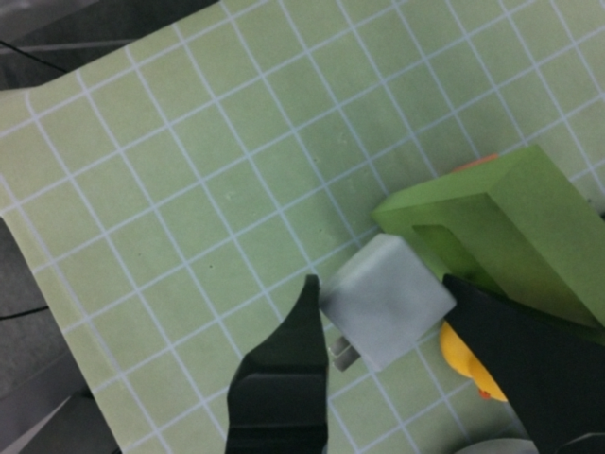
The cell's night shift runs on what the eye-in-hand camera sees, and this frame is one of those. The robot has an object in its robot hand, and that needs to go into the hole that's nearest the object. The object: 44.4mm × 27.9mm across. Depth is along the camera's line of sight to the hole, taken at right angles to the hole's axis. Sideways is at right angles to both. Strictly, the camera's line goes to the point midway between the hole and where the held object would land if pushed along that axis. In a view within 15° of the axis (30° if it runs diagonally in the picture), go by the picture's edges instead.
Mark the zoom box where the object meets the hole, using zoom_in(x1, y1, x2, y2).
zoom_in(295, 120, 605, 430)
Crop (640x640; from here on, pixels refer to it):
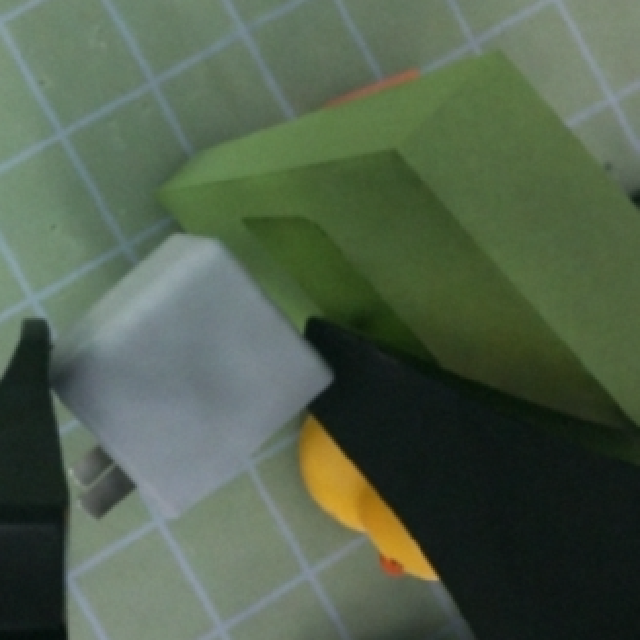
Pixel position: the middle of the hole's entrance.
[329, 284]
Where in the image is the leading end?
[252, 294]
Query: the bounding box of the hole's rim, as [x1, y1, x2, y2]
[236, 215, 447, 370]
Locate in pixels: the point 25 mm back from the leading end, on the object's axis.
[179, 359]
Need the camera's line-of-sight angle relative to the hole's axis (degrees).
68°
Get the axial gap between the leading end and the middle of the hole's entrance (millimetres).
14.4 mm
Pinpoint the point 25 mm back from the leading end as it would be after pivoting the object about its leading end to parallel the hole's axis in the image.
[181, 361]
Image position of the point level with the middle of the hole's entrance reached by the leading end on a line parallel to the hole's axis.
[292, 256]
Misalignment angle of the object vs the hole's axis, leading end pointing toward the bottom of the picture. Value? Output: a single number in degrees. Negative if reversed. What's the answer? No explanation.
2
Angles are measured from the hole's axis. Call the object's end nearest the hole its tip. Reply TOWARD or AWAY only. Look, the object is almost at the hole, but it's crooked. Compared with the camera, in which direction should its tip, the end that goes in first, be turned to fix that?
AWAY
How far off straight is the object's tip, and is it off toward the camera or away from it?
2°, toward the camera
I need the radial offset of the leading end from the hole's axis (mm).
10.3 mm
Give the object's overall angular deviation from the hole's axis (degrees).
3°
